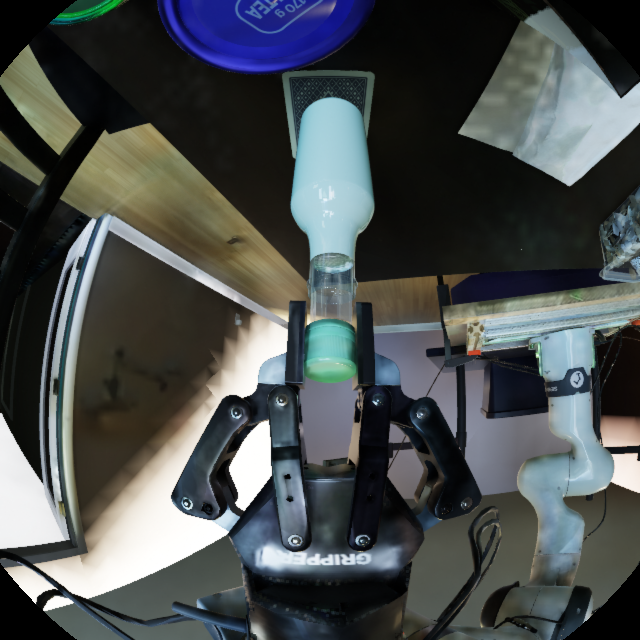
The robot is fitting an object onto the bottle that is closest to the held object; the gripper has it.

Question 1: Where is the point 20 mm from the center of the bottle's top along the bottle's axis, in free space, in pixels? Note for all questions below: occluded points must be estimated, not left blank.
(330,365)
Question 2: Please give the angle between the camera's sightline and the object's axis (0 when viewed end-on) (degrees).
57°
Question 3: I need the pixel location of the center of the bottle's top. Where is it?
(331,323)
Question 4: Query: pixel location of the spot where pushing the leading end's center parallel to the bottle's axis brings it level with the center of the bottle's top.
(330,324)
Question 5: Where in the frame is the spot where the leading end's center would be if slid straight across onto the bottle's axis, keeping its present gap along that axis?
(331,332)
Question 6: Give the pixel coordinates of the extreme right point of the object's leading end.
(356,334)
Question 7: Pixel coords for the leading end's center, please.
(329,333)
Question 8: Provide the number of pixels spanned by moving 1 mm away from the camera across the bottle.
0.6
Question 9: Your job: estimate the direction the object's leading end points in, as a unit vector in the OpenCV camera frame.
[0.03, -0.81, 0.58]
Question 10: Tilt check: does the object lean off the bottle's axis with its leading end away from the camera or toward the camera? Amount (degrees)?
away, 20°
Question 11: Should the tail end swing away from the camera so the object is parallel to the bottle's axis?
yes
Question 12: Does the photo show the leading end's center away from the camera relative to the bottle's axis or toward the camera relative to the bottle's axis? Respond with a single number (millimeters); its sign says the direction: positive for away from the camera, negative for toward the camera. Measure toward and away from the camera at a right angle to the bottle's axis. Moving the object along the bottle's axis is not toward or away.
2.4
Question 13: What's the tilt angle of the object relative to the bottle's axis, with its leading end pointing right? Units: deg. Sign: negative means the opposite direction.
0
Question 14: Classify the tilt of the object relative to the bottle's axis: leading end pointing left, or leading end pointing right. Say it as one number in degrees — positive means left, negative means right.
0
